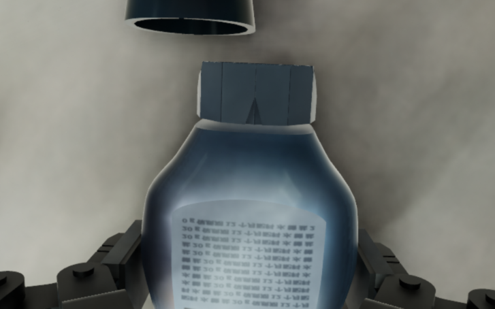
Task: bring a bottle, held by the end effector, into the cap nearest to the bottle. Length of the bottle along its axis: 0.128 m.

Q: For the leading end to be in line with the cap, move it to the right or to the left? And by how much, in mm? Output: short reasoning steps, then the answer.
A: Leading end at (258, 63), cap at (191, 27)
Gap along the axis ≈ 10.7 mm
Pushed straight in, it lands at (259, 25)
Its miss has a component of 67.4 px to the right
Scale that way ≈ 3.35 px/mm
Offset = 67.4 / 3.35 = 20.1 mm
Answer: left, 20.1 mm

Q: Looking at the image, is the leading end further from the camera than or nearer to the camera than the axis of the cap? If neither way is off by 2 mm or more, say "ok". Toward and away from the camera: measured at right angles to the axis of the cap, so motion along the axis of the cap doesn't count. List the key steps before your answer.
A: Leading end at (258, 63), cap at (191, 27)
Gap along the axis ≈ 10.7 mm
Pushed straight in, it lands at (259, 25)
Its miss has a component of 5.0 px nearer to the camera
Scale that way ≈ 0.47 px/mm
Offset = 5.0 / 0.47 = 10.6 mm
Answer: nearer

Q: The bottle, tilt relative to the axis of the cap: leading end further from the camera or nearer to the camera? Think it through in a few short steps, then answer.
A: Leading end at (258, 63)
50 mm back along its center line: (250, 224)
If it were straight, that would be at (252, 228)
The difference has a component of 3.0 px further from the camera
At about 1.04 px/mm, that's 3.0 / 1.04 = 2.9 mm
Its rear end leans asin(2.9 / 50) = 3° that way, so its leading end points nearer to the camera
Answer: nearer

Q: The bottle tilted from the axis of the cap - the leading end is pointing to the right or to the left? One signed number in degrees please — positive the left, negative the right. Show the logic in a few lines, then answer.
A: Leading end at (258, 63)
50 mm back along its center line: (250, 224)
If it were straight, that would be at (252, 228)
The difference has a component of 1.9 px to the left
At about 3.21 px/mm, that's 1.9 / 3.21 = 0.6 mm
Its rear end leans asin(0.6 / 50) = 1° that way, so its leading end points to the right
Answer: -1
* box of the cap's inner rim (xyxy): [134, 18, 247, 34]
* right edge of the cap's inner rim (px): (247, 30)
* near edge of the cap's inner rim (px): (187, 18)
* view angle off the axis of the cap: 83 degrees
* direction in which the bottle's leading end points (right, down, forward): [0.05, -0.98, -0.19]
